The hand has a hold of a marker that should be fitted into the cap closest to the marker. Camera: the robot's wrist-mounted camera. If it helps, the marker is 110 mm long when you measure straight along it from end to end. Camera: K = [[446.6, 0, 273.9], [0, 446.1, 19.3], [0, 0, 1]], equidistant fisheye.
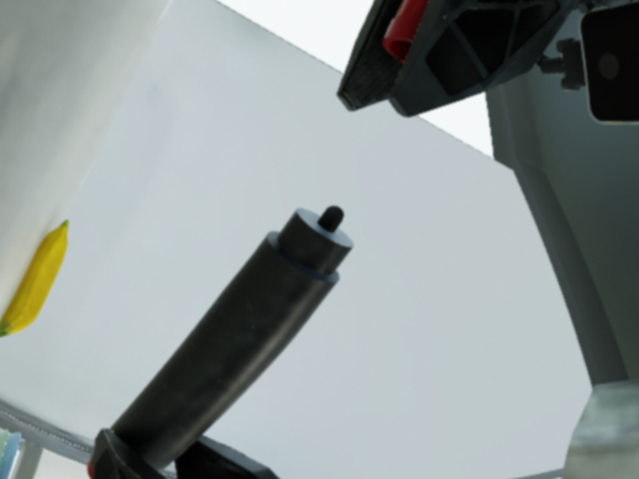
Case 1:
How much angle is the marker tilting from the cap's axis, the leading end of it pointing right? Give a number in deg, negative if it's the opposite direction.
7

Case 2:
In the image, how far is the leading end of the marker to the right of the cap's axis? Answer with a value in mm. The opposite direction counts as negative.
-2

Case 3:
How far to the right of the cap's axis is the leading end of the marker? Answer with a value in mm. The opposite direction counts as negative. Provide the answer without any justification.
-2

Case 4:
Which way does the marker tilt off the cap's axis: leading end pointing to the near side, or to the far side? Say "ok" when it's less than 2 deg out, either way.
Near side

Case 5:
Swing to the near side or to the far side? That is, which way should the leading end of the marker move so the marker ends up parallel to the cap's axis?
Far side

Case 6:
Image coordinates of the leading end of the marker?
[339, 207]

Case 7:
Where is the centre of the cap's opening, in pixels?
[420, 57]

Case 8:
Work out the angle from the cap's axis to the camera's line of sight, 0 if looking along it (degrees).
72

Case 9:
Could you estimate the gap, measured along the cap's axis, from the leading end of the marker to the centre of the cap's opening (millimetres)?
36

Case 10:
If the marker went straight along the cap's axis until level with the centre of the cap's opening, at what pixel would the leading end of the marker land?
[412, 53]
